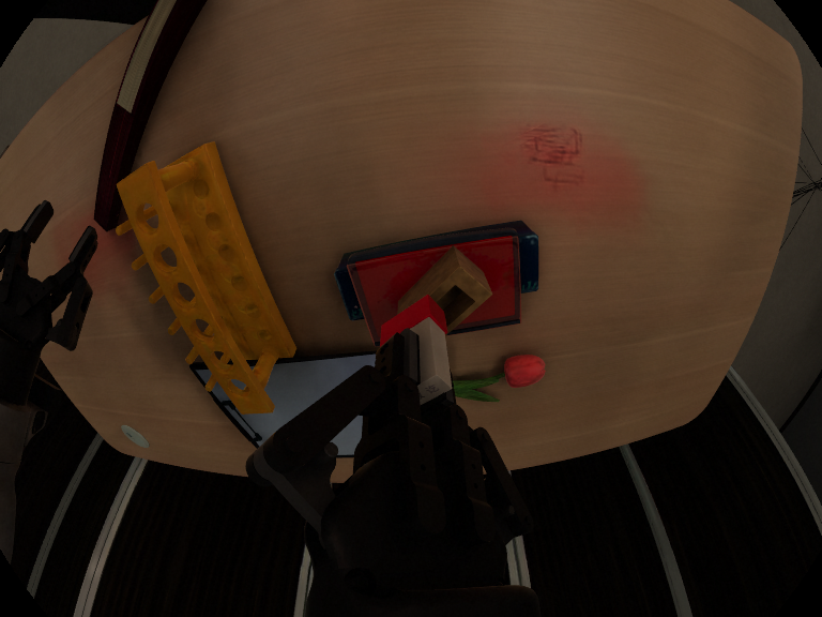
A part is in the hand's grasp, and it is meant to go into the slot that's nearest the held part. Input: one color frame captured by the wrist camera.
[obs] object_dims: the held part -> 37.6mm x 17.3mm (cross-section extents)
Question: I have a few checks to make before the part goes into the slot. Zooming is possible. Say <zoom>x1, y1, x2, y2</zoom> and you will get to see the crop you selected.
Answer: <zoom>300, 200, 510, 410</zoom>
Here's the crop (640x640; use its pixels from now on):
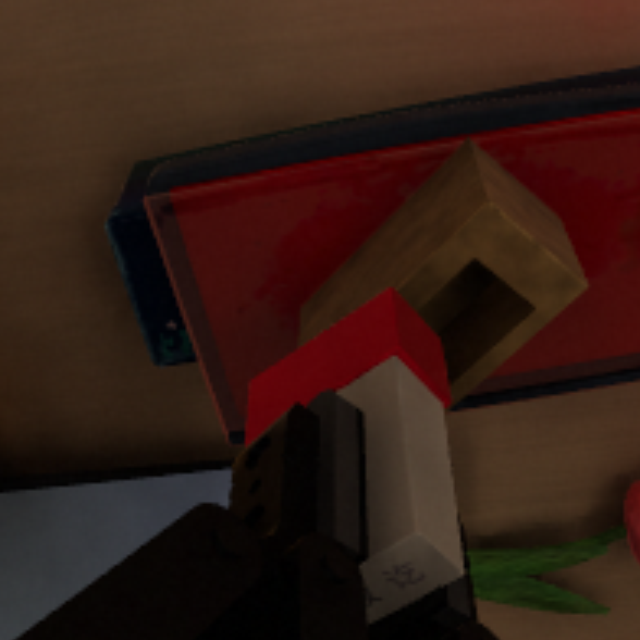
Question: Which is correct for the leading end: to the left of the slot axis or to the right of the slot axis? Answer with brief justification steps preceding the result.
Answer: Leading end at (344, 360), slot at (442, 342)
Gap along the axis ≈ 10.0 mm
Pushed straight in, it lands at (343, 333)
Its miss has a component of 97.4 px left
Scale that way ≈ 4.63 px/mm
Offset = 97.4 / 4.63 = 21.0 mm
Answer: Left
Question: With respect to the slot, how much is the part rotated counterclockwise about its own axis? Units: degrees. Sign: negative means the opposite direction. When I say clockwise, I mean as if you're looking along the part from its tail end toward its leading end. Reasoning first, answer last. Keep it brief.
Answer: Across its leading end, its midline runs from (274, 405) to (417, 312)
Matched to the slot, that would run from (286, 414) to (405, 301)
So it's rolled about 11° clockwise
Answer: -11
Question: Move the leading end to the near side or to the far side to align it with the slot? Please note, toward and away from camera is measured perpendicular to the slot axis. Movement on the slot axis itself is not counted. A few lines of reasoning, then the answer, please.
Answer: Leading end at (344, 360), slot at (442, 342)
Gap along the axis ≈ 10.0 mm
Pushed straight in, it lands at (343, 333)
Its miss has a component of 17.9 px to the near side
Scale that way ≈ 3.84 px/mm
Offset = 17.9 / 3.84 = 4.7 mm
Answer: Far side
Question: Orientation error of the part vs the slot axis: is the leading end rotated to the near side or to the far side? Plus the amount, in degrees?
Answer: 1° to the near side
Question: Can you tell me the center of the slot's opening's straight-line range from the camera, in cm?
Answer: 21.8 cm
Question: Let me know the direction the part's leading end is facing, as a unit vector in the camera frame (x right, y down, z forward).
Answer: [-0.02, -0.57, 0.82]
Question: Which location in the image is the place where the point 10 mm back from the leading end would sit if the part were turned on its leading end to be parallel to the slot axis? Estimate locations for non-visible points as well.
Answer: (344, 389)
